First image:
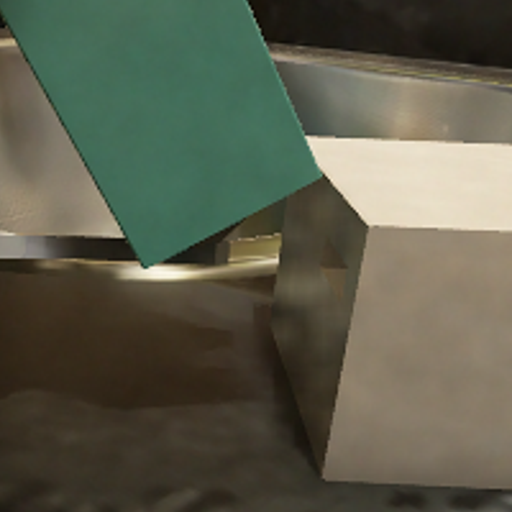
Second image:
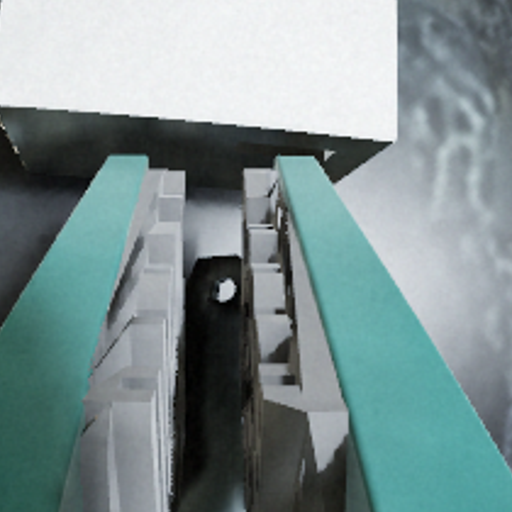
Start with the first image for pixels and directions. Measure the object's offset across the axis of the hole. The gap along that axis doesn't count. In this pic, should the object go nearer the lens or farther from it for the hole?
Nearer

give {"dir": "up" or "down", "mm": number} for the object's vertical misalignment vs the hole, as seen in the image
{"dir": "up", "mm": 1}
